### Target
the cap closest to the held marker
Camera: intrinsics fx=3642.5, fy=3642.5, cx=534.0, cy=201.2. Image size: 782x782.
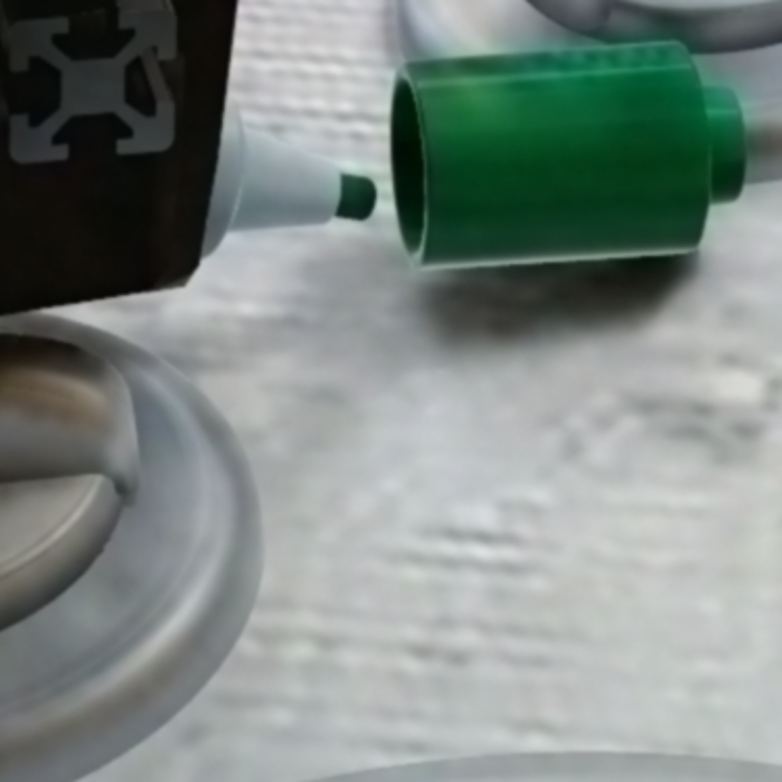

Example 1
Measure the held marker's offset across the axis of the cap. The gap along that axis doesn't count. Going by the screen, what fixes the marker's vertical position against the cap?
Bring it higher
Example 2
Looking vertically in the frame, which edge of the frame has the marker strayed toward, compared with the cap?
The bottom edge
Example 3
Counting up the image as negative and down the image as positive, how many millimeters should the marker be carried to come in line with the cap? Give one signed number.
-2.5 mm
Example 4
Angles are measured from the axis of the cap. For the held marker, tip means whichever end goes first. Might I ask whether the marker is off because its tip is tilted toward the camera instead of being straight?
No
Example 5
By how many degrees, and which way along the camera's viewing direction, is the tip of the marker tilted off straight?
13° away from the camera
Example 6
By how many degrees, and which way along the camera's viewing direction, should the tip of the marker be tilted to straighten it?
13° toward the camera
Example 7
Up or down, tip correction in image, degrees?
Up 12°
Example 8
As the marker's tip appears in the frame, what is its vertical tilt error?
Tip tilted down
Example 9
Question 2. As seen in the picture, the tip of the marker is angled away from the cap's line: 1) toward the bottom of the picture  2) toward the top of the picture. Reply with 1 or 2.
1
